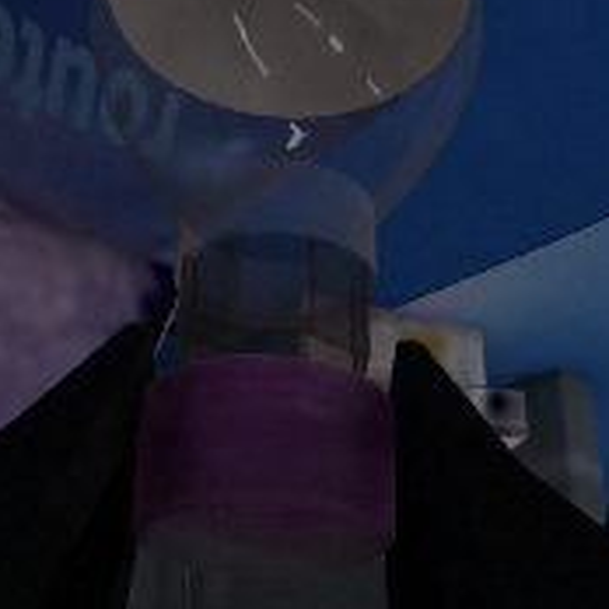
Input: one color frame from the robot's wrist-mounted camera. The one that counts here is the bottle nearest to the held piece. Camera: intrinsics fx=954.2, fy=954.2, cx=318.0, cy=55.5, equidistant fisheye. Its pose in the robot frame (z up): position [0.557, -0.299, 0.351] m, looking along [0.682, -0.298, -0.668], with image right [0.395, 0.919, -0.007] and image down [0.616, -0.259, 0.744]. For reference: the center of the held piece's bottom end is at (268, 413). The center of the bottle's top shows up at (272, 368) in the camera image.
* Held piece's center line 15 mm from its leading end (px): (263, 530)
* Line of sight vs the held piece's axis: 65 deg
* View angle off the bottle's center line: 67 deg
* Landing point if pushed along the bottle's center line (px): (269, 367)
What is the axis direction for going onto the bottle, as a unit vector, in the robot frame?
[0.00, 0.00, -1.00]
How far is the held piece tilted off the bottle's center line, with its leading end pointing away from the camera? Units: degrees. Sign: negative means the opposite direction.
+5
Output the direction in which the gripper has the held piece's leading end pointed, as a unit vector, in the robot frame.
[0.08, -0.03, -1.00]
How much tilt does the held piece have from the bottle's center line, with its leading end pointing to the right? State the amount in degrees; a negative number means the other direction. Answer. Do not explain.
0
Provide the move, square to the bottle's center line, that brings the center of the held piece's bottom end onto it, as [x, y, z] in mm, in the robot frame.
[0.4, 0.1, 0.0]
